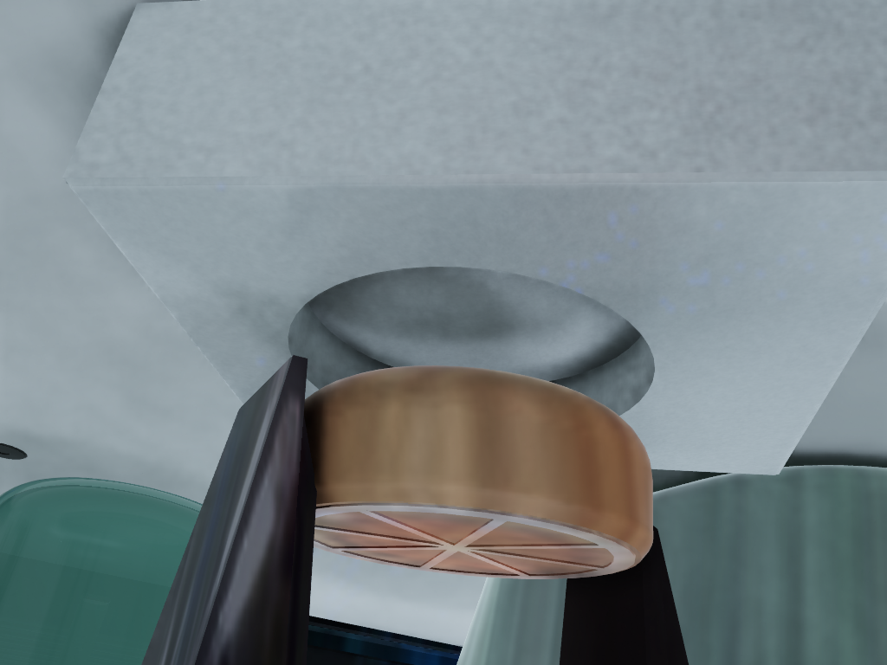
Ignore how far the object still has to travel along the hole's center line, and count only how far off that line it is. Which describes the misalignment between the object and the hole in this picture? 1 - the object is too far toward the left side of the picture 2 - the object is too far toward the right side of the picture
2
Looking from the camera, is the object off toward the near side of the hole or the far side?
Near side
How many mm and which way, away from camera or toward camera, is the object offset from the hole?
2.6 mm toward the camera.
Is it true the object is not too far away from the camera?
Yes
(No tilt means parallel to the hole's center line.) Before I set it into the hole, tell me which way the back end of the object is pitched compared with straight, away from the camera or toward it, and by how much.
Away from the camera by 5°
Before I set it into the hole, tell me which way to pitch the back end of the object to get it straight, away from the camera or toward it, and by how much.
Toward the camera by 5°
